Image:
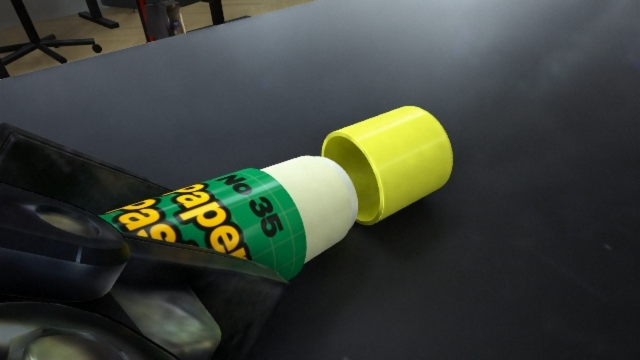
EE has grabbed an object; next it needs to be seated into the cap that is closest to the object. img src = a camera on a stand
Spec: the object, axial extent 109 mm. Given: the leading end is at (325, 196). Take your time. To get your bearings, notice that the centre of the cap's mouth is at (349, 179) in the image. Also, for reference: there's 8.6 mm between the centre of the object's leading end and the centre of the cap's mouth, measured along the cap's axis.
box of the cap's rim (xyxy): [324, 136, 379, 220]
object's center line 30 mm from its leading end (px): (246, 233)
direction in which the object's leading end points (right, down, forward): [0.64, -0.27, 0.72]
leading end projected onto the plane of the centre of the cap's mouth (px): (348, 185)
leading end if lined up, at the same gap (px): (325, 190)

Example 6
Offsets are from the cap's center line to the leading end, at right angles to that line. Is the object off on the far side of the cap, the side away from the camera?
Yes

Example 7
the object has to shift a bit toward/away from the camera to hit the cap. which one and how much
toward, 2 mm

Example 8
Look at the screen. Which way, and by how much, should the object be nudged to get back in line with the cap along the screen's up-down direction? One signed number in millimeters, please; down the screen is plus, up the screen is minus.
-2 mm

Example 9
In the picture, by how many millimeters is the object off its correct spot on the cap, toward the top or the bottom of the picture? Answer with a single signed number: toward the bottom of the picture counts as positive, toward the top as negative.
+2 mm

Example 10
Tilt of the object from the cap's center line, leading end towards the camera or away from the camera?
away
